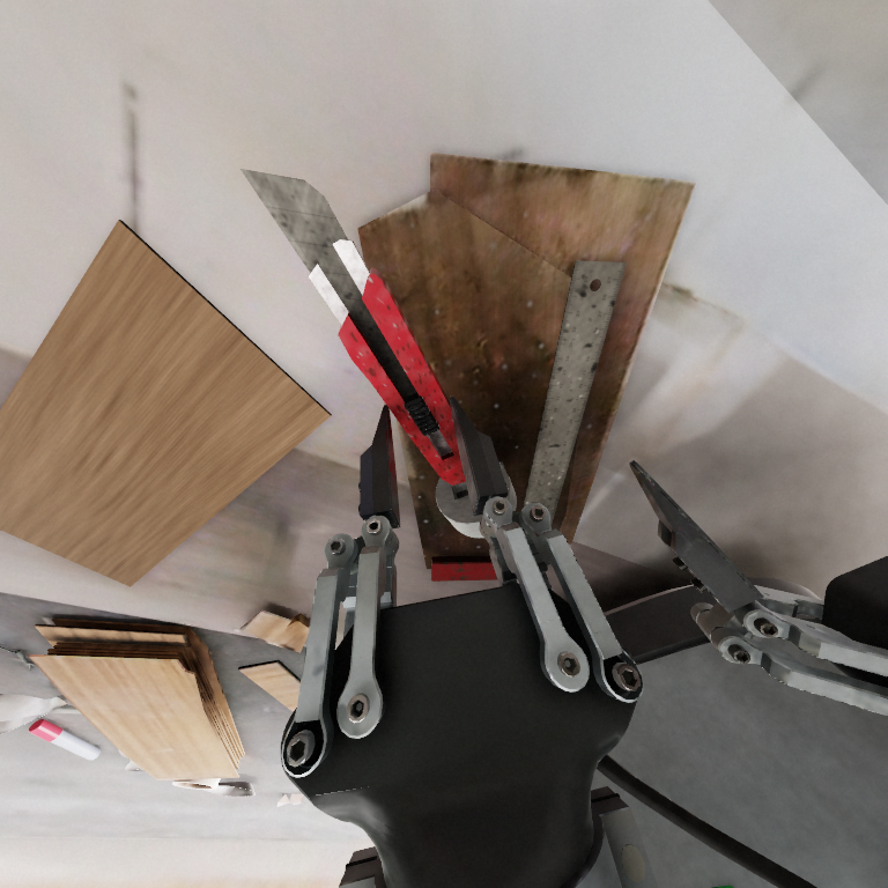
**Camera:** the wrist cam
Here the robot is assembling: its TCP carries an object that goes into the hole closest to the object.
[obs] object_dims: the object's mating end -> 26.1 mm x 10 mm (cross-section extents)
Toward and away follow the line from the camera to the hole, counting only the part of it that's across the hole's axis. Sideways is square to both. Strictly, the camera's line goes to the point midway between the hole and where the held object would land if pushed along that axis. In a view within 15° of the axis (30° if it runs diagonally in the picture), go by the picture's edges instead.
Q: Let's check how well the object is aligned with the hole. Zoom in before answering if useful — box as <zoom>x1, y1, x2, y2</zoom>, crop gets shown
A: <zoom>360, 370, 520, 530</zoom>
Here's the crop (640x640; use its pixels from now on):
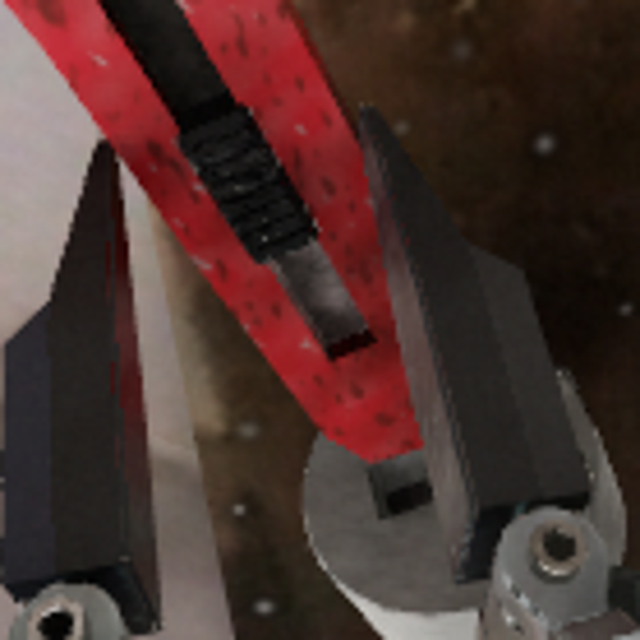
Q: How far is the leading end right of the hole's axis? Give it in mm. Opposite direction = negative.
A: 1
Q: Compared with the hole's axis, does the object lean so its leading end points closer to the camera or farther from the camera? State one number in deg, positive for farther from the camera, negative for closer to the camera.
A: -5
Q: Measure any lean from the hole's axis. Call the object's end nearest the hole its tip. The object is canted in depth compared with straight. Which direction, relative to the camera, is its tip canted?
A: Toward the camera
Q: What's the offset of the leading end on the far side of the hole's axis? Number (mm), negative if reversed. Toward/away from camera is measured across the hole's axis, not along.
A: 2
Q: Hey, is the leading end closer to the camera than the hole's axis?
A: No
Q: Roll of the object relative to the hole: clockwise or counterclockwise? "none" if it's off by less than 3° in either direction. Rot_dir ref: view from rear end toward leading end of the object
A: none
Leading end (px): (424, 425)
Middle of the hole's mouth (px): (443, 467)
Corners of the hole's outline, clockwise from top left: (366, 468), (507, 414), (525, 467), (378, 522)
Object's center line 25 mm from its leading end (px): (370, 334)
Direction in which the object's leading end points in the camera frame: [0.39, 0.64, 0.67]
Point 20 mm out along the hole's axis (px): (408, 409)
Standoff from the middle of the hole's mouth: 12 mm
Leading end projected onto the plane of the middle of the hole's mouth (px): (443, 458)
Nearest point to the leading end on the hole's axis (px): (423, 434)
